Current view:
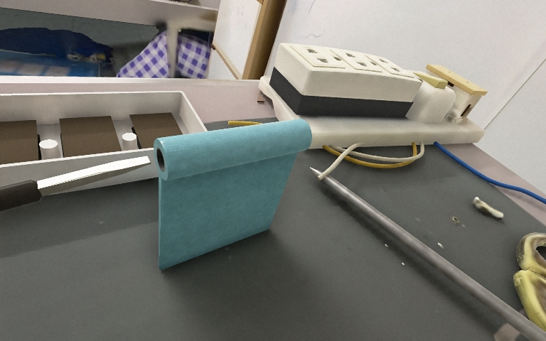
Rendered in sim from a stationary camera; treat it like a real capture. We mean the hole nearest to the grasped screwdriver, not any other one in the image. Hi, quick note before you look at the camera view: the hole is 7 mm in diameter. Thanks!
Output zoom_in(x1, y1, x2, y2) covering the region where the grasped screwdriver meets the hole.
zoom_in(10, 70, 190, 250)
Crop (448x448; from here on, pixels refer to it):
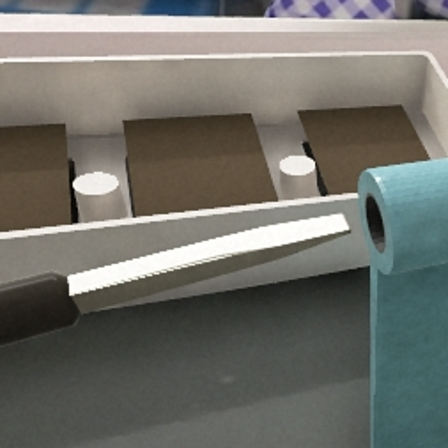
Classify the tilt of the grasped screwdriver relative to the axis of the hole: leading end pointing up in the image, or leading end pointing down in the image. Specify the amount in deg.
Up, 5°
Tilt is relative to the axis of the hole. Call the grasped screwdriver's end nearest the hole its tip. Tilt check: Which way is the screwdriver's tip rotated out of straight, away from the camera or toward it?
The tip is rotated 6° toward the camera.
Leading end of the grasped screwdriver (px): (347, 222)
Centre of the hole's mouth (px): (375, 223)
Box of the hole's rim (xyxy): [365, 195, 384, 250]
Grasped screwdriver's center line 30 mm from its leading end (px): (52, 301)
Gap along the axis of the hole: 3.2 mm
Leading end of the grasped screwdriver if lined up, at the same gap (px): (348, 227)
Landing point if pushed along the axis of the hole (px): (374, 218)
